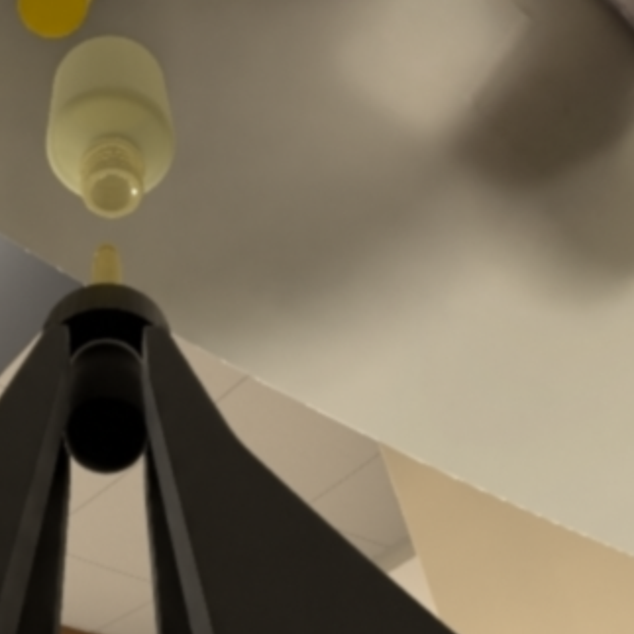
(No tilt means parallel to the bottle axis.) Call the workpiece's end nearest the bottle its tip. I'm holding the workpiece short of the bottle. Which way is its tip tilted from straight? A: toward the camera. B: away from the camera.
B
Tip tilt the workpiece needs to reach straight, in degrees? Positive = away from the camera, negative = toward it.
-21°
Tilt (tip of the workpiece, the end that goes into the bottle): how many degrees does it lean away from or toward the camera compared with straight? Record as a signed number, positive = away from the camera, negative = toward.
21°
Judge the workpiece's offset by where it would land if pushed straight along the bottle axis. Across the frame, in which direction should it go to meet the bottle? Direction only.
right
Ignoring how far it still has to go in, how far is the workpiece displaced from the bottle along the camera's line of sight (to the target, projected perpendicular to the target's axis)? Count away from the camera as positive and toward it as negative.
+6 mm
